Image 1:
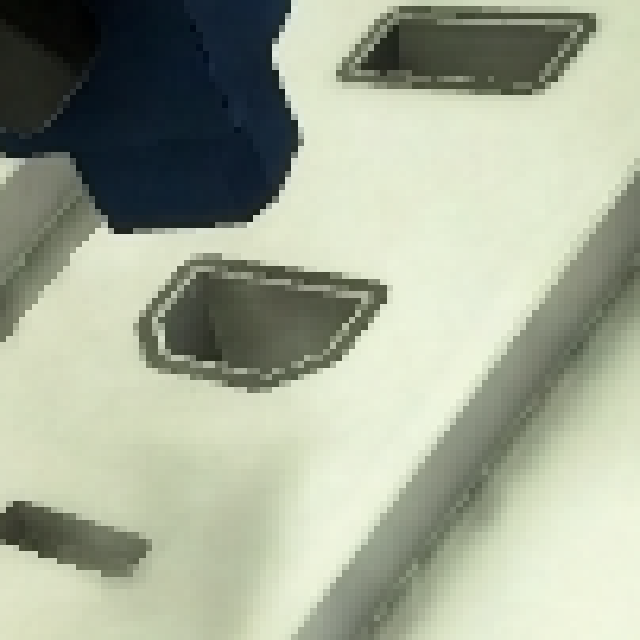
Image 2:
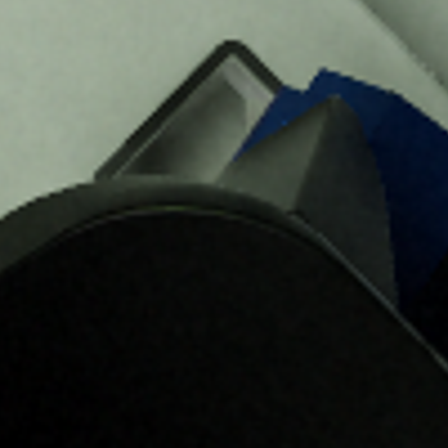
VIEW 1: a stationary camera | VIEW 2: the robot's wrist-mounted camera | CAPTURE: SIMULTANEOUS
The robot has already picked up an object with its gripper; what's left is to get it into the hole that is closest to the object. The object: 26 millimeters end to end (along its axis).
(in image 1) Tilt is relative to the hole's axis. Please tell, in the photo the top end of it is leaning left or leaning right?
left
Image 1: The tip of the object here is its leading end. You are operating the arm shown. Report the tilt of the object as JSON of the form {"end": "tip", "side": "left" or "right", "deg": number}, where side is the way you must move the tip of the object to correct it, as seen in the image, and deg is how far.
{"end": "tip", "side": "left", "deg": 8}
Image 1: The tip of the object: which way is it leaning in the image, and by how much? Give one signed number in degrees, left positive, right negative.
-8°
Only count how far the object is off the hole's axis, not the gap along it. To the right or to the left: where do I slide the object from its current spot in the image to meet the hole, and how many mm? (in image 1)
To the right, 1 mm
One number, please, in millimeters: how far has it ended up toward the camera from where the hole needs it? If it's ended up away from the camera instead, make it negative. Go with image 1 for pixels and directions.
+2 mm
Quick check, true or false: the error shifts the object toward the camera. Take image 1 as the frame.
True
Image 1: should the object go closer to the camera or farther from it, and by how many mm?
farther from the camera, 2 mm
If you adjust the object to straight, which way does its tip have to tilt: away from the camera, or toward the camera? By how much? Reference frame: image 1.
Toward the camera, 6 degrees
